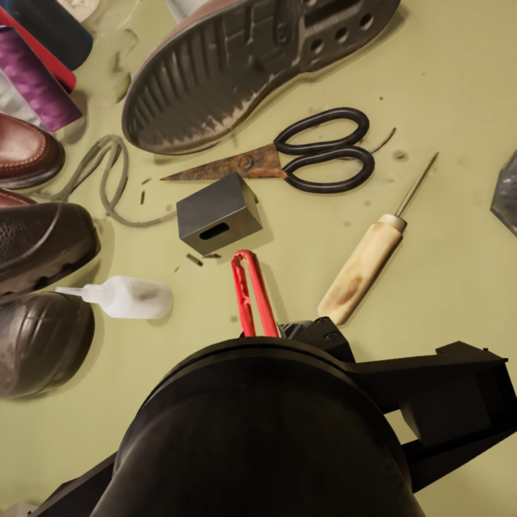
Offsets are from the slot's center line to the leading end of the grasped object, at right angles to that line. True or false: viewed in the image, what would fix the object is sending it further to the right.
False

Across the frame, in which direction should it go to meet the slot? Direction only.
left

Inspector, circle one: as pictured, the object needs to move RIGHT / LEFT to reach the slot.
Left

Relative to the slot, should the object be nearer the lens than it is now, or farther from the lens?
Nearer

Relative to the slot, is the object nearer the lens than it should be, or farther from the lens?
Farther

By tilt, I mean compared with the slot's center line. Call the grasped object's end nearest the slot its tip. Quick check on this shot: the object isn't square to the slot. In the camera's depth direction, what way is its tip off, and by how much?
Toward the camera, 4°
